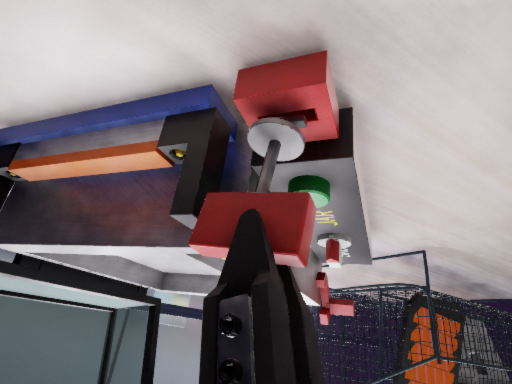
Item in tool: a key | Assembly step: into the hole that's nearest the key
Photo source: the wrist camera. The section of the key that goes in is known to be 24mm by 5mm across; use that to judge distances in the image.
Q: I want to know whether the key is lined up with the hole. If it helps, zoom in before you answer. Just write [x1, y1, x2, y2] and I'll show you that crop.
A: [180, 60, 370, 250]
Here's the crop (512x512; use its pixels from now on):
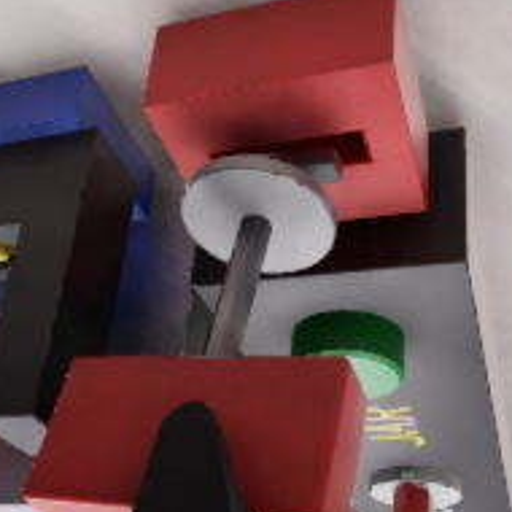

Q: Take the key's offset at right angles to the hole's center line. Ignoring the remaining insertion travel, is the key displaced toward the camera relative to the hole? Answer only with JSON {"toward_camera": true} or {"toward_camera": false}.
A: {"toward_camera": true}

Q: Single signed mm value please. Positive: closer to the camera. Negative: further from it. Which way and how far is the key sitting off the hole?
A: 2.0

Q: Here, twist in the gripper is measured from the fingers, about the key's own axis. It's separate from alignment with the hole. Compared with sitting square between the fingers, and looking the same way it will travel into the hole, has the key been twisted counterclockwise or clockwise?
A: clockwise

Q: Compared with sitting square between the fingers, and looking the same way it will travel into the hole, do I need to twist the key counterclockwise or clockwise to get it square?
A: counterclockwise

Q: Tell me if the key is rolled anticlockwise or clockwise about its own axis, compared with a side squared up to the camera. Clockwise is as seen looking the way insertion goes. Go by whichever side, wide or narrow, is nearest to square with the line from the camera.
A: Anticlockwise

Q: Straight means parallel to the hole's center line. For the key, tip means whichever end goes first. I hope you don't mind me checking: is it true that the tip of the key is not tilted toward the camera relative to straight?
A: Yes

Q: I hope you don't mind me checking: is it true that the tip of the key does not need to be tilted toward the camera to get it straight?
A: No

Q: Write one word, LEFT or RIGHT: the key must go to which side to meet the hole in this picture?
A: RIGHT

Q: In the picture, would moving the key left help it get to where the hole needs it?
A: No

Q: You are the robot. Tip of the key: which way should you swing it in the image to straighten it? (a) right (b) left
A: b

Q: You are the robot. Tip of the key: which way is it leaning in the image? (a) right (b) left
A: a
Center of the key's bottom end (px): (274, 159)
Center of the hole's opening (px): (290, 158)
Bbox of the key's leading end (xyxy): [209, 141, 343, 174]
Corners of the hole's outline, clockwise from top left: (211, 155), (361, 131), (370, 161), (225, 181)
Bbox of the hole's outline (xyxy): [211, 131, 370, 181]
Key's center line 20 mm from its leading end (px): (249, 248)
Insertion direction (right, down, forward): [0.12, -0.90, 0.42]
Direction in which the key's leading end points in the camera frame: [0.24, -0.84, 0.49]
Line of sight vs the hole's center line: 50.9°
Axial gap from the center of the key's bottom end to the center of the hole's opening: 2.1 mm
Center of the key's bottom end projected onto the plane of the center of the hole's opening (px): (275, 149)
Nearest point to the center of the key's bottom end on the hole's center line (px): (289, 167)
